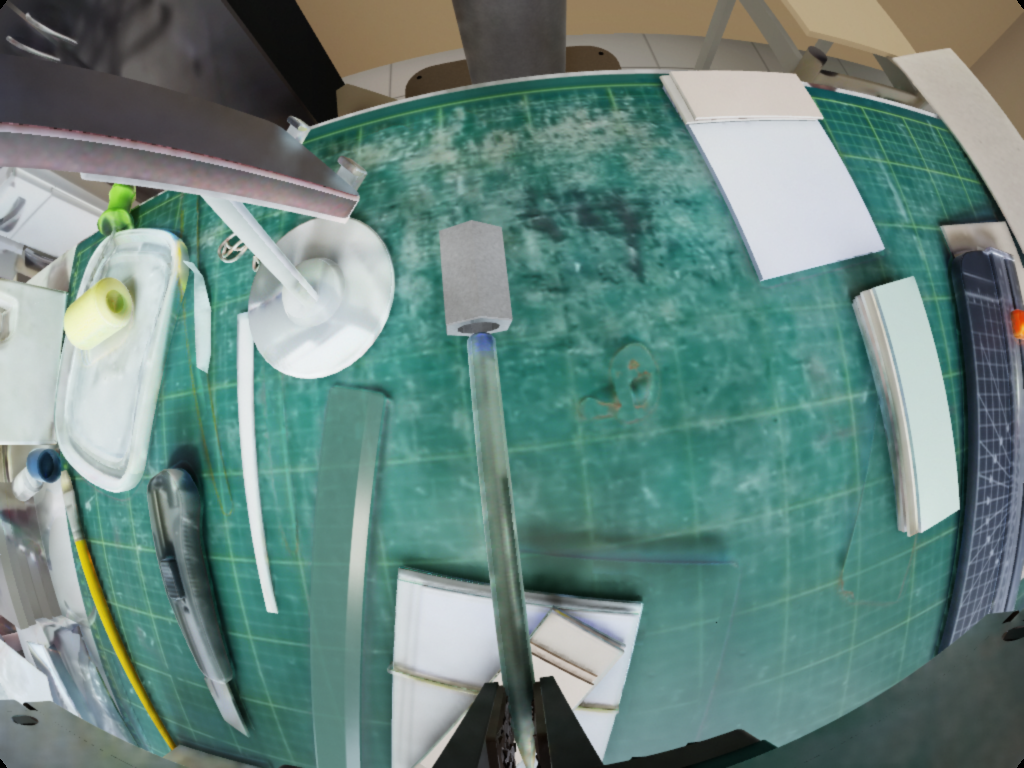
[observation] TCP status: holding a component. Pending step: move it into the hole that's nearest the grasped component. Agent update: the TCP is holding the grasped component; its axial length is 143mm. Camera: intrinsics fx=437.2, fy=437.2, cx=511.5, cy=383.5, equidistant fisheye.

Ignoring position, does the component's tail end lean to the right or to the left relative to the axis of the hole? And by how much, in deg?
0°
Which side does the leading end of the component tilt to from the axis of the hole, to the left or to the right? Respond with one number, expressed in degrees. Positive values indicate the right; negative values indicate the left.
0
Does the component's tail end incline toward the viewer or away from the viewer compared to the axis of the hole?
toward
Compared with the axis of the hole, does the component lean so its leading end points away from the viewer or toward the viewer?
away
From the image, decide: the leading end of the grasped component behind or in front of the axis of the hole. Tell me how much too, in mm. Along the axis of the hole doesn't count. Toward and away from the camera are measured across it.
in front, 9.9 mm
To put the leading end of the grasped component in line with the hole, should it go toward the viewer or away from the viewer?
away
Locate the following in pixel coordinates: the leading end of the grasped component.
(480, 337)
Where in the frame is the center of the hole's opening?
(478, 328)
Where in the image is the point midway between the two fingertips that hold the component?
(523, 719)
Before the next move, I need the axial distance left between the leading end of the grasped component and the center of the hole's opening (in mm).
5.8 mm
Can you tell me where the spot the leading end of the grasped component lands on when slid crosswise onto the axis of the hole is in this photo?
(480, 343)
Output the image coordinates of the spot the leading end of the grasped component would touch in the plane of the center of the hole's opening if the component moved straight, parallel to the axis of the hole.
(479, 320)
